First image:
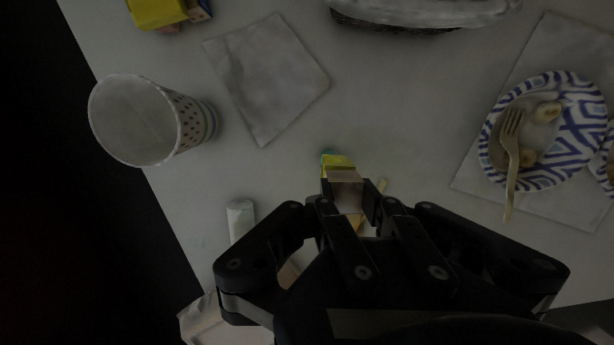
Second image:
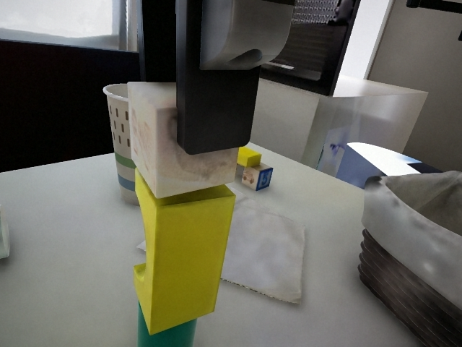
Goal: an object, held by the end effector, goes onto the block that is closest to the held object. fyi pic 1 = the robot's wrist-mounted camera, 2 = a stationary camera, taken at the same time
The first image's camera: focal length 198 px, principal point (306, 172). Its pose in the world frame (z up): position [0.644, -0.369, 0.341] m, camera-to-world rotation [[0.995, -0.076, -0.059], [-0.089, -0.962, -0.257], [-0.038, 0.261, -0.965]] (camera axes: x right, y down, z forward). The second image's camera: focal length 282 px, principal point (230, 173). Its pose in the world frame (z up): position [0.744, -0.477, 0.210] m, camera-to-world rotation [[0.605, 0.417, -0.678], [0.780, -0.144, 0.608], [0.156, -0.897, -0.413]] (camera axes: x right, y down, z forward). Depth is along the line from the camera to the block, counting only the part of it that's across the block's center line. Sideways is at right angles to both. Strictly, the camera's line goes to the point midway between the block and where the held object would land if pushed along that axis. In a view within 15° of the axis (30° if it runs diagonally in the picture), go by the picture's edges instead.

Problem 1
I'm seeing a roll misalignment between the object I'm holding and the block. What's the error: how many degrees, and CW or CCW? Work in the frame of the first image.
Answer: 2.8° CCW

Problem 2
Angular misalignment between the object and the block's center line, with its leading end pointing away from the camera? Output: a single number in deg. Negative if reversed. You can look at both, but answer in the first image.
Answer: -5.1

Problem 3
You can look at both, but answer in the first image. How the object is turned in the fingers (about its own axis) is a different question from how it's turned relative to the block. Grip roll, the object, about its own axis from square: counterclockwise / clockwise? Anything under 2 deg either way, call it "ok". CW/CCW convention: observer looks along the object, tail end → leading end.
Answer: ok
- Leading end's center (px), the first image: (339, 184)
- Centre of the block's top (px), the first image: (338, 181)
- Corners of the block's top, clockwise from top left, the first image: (324, 165), (356, 166), (352, 196), (321, 194)
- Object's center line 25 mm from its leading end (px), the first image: (344, 196)
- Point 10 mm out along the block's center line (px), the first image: (339, 184)
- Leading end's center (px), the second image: (181, 170)
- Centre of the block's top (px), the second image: (184, 180)
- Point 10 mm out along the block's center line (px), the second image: (186, 156)
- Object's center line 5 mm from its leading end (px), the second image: (182, 158)
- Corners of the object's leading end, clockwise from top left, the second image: (130, 158), (199, 149), (234, 182), (156, 200)
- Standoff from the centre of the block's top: 4.6 mm
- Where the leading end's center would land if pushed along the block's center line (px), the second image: (180, 181)
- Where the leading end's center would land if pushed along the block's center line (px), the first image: (338, 182)
